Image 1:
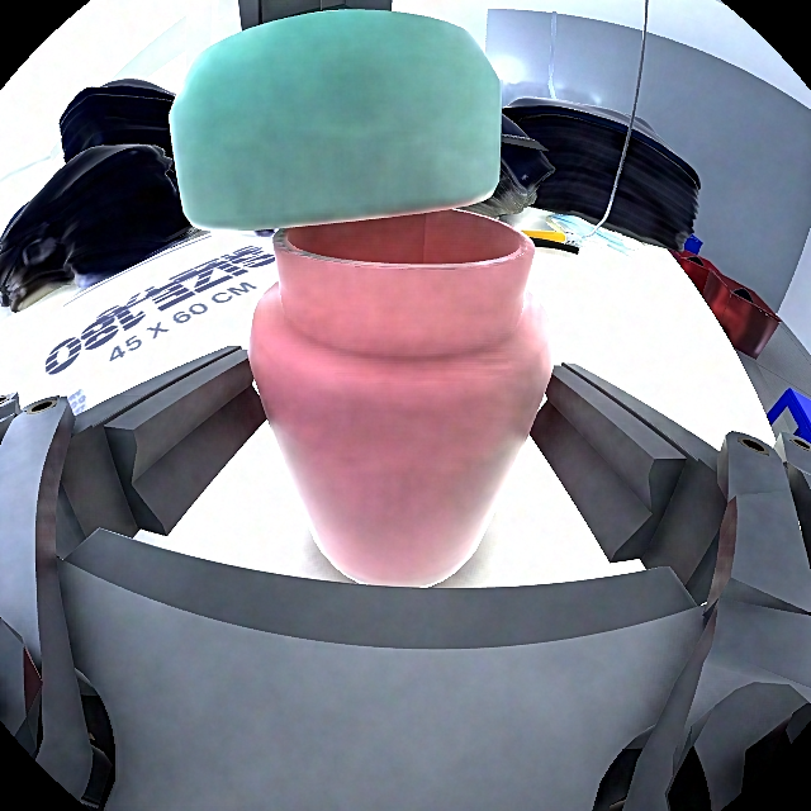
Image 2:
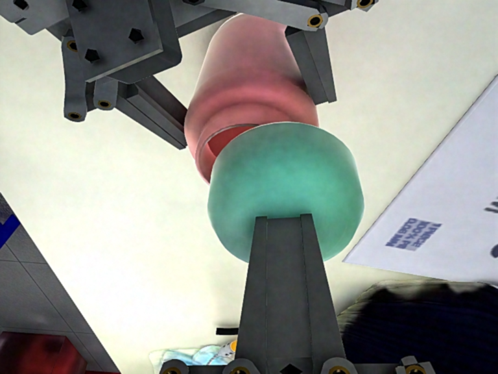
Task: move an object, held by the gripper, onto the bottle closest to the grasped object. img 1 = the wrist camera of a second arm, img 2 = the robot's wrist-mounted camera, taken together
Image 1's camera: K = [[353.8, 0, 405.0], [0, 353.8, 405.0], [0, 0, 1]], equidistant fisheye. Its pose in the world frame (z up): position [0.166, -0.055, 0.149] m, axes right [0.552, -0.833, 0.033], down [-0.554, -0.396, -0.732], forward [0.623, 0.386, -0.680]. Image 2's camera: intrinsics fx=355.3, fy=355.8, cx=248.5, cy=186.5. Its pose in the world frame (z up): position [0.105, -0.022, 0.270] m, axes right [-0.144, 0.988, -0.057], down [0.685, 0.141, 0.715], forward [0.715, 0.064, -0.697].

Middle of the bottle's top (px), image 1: (403, 224)
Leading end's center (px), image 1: (338, 185)
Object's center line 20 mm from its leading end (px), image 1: (332, 106)
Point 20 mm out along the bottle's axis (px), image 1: (406, 136)
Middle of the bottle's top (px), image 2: (248, 164)
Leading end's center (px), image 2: (282, 179)
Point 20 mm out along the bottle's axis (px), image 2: (245, 192)
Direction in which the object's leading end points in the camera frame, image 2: [0.05, -0.67, 0.74]
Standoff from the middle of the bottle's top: 8.0 mm
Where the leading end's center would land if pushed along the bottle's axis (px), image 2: (282, 168)
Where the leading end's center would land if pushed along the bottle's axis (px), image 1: (339, 215)

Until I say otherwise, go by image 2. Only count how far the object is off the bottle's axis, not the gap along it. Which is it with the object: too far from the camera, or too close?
Too far from the camera, 2.1 mm.

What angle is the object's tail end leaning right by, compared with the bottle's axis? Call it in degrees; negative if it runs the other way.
0.6

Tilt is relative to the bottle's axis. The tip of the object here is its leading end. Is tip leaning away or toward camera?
away

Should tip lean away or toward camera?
toward
